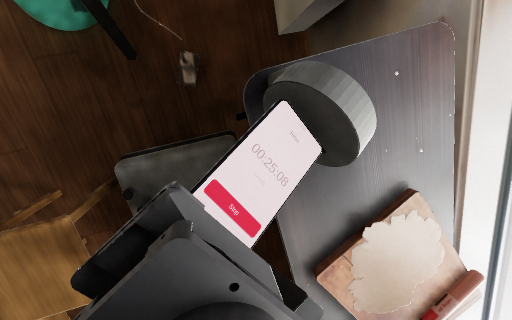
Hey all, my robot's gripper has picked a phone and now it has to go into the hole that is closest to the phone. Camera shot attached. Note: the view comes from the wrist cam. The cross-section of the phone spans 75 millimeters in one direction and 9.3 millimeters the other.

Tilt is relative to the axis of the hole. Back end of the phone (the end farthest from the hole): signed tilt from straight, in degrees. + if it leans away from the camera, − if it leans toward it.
-5°

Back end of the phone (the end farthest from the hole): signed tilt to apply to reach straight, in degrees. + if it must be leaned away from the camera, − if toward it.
5°

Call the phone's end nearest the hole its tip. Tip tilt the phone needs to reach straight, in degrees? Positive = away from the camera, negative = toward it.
-5°

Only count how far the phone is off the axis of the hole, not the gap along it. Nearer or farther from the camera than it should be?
nearer

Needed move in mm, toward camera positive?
-21 mm

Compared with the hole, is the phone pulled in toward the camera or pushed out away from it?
Pulled in
